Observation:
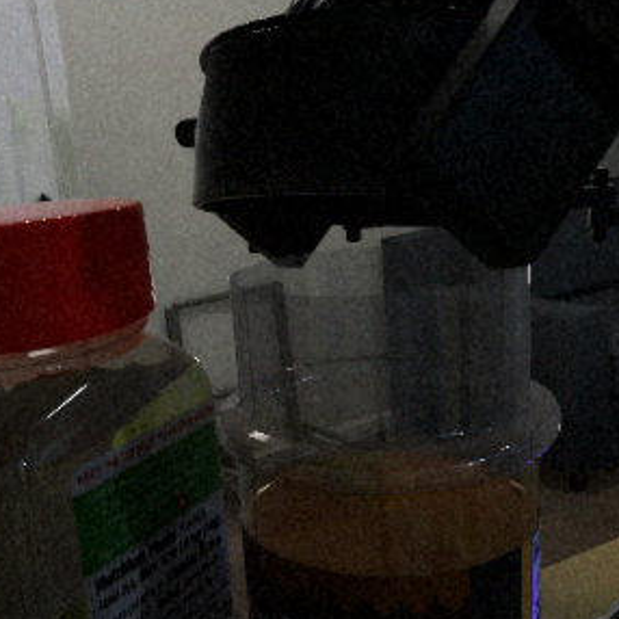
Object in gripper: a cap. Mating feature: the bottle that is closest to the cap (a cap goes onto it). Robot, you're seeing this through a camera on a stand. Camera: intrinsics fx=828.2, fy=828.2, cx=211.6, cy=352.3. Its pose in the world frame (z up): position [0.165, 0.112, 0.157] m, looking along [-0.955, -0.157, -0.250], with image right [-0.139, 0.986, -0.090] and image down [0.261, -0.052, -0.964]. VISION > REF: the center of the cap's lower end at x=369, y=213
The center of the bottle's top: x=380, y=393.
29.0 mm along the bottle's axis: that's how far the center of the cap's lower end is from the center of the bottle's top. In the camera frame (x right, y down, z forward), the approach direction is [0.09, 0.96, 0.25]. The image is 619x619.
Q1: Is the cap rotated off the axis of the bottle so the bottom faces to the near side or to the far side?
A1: Near side
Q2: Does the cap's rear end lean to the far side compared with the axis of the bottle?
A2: Yes
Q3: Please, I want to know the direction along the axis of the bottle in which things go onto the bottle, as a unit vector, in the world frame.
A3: [0.00, 0.00, -1.00]
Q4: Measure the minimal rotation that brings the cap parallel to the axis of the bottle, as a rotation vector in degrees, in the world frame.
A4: [6, 11, 0]
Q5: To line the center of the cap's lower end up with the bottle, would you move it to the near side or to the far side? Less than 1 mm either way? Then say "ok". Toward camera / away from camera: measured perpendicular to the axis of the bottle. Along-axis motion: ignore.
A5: ok
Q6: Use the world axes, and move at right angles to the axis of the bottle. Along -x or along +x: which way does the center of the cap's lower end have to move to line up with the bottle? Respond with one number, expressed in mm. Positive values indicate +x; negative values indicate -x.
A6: 0
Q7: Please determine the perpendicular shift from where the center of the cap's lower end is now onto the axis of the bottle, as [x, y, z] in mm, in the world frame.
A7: [0.1, 0.5, 0.0]
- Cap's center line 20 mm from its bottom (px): x=377, y=80
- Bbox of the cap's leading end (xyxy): [192, 193, 562, 227]
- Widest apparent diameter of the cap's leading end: 370 px
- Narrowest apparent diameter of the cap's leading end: 33 px
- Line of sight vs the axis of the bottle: 72 degrees
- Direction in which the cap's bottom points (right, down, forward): [-0.04, 1.00, 0.09]
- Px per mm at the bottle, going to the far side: 1.9
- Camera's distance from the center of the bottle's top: 13.7 cm
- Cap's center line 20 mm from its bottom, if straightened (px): x=364, y=77
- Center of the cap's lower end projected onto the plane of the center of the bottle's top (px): x=377, y=393
